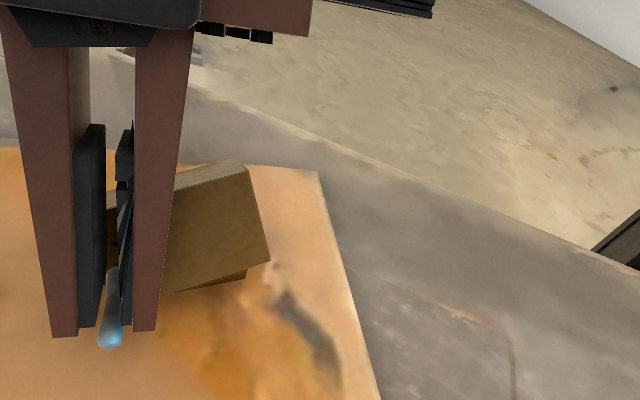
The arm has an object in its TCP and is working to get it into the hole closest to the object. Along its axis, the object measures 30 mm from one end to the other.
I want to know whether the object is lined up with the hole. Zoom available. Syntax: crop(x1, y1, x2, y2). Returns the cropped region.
crop(50, 210, 180, 340)
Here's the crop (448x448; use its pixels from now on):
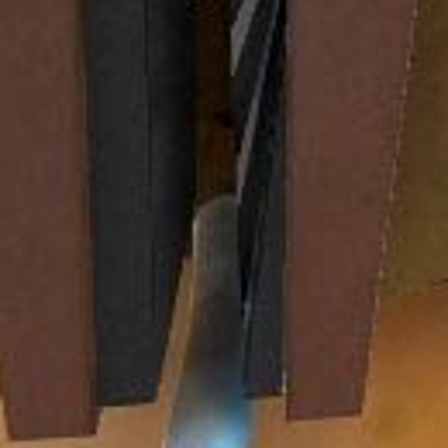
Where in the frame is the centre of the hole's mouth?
(232, 145)
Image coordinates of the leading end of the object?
(229, 214)
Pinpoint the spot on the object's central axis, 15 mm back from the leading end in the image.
(218, 320)
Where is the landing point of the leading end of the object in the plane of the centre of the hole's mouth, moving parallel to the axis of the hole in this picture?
(230, 208)
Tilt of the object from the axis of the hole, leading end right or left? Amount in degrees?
left, 2°
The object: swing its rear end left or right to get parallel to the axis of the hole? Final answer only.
left
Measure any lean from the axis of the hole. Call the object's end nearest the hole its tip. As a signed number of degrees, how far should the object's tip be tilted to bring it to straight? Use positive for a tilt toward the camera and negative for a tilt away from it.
-4°
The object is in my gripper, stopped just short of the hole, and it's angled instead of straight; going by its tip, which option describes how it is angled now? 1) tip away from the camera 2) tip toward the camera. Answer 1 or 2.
2
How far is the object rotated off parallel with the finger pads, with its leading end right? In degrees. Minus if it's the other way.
-1
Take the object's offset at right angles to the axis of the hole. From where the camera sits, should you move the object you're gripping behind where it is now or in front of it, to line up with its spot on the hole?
In front
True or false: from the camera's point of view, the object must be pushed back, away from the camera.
False
